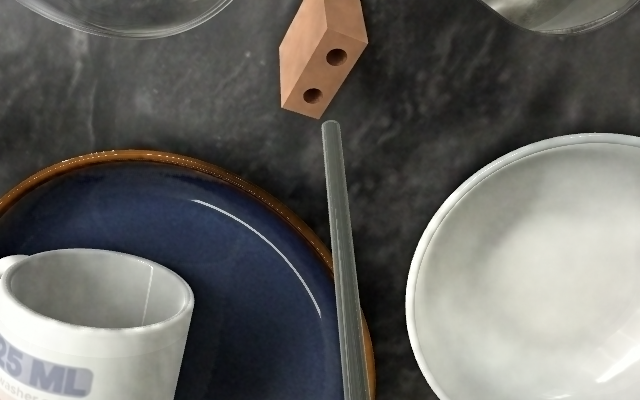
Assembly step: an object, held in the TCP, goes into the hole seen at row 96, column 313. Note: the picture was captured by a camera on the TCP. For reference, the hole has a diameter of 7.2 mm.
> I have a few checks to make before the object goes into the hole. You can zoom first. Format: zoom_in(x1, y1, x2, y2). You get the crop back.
zoom_in(280, 80, 410, 210)
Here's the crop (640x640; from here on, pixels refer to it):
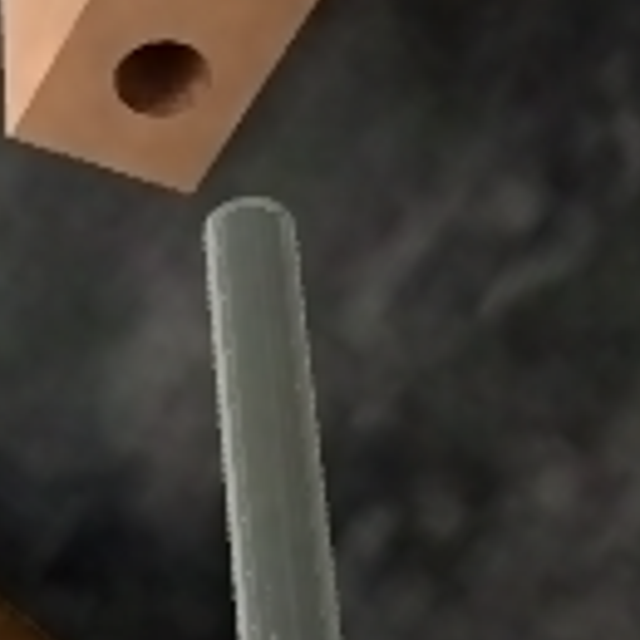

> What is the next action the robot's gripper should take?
Move the object 0.005 m to the left and 0.008 m nearer to the camera. Then push it straight in.
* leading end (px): x=249, y=229
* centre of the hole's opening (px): x=163, y=79
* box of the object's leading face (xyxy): [204, 196, 294, 262]
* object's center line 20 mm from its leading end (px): x=269, y=432
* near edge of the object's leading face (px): x=246, y=197
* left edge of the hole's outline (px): x=114, y=84
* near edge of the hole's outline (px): x=158, y=41
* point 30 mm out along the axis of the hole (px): x=189, y=376
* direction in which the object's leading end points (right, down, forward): [-0.06, -0.78, 0.63]
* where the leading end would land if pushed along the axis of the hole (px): x=240, y=150
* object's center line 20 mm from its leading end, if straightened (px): x=271, y=431
